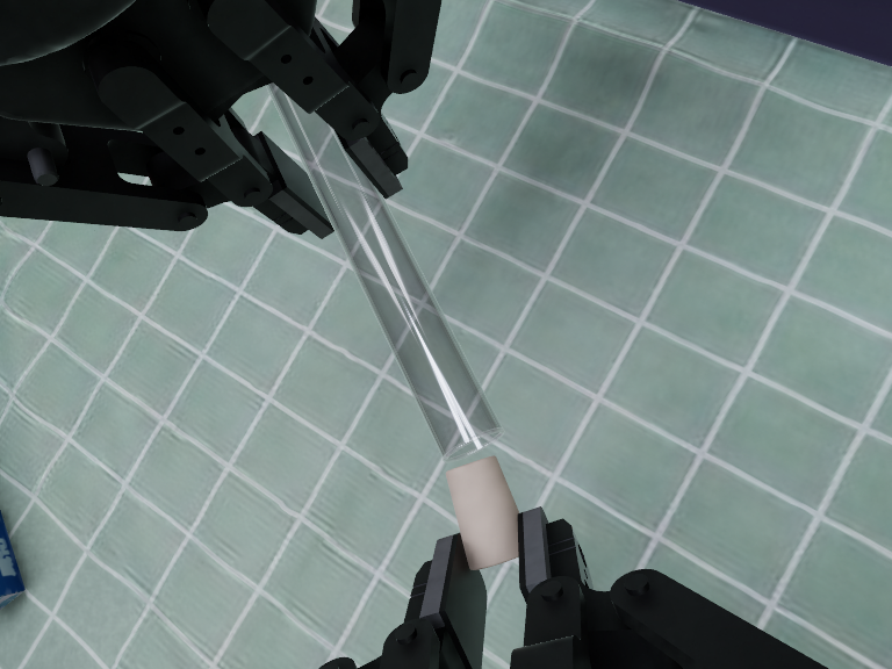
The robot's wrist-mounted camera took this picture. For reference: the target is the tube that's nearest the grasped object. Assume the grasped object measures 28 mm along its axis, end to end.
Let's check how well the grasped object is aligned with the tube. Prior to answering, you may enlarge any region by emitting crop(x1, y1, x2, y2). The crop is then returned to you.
crop(380, 360, 580, 560)
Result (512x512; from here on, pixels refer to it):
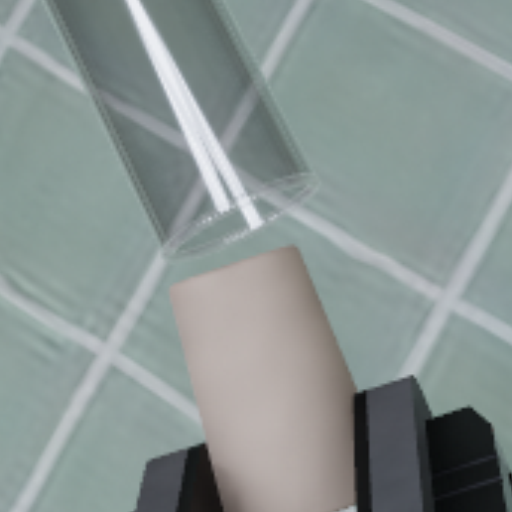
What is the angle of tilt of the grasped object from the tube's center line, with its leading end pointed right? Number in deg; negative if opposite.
8
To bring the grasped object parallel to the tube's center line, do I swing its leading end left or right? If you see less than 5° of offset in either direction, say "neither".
left
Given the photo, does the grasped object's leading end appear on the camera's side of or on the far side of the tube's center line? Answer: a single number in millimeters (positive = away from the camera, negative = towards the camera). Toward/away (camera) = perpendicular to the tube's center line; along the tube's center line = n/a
2
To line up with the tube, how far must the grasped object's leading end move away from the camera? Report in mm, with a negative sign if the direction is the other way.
-2
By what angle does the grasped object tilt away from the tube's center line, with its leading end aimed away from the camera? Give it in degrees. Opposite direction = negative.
-7
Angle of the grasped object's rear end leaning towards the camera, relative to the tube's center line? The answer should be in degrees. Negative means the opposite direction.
-7
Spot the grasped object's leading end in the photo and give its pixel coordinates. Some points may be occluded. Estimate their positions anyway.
(232, 264)
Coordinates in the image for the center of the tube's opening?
(243, 223)
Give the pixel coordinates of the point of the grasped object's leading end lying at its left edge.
(166, 287)
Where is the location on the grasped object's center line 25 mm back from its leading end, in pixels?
(305, 485)
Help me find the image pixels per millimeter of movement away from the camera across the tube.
1.6
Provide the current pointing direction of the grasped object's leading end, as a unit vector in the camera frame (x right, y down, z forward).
[-0.31, -0.93, 0.21]
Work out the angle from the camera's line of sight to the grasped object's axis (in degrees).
88°
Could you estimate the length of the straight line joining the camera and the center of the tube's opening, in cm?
20.1 cm
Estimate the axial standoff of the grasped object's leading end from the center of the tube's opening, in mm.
3 mm
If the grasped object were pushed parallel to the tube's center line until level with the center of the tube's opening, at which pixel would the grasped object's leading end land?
(219, 239)
